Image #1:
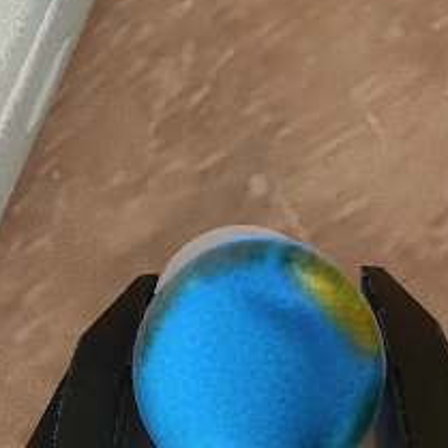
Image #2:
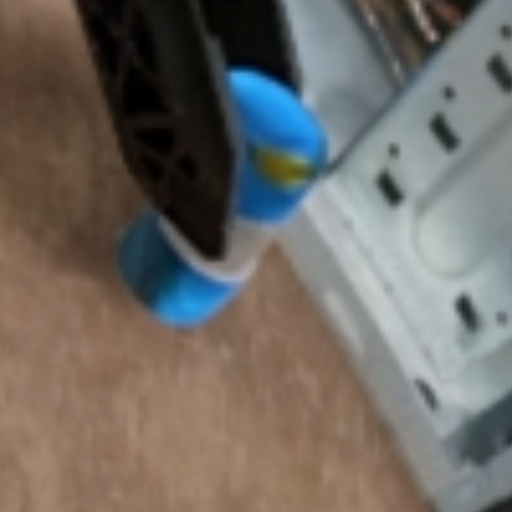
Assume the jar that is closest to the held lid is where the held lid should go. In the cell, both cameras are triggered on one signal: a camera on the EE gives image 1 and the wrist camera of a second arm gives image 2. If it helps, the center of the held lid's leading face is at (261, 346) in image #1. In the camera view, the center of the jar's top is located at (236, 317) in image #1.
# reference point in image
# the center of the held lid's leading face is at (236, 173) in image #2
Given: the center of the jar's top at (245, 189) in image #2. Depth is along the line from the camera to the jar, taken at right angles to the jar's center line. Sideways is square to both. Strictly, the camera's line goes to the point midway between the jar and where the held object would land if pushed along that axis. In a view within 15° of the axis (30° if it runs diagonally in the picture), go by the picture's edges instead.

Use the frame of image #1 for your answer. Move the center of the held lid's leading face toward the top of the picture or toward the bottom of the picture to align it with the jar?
Up
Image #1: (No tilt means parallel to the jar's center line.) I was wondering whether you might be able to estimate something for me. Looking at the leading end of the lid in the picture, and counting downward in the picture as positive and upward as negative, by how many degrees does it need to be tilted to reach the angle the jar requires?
+7°
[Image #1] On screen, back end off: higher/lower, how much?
Lower, 7°
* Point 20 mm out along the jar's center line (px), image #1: (228, 319)
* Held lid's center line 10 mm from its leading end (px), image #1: (259, 358)
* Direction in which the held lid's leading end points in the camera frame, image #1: [0.01, 0.07, 1.00]
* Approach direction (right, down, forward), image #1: [0.02, 0.19, 0.98]
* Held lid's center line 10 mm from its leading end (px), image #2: (256, 144)
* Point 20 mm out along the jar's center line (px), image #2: (292, 139)
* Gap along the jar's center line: 4 mm
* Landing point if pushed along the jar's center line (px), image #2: (227, 183)
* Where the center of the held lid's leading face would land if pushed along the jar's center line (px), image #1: (261, 345)
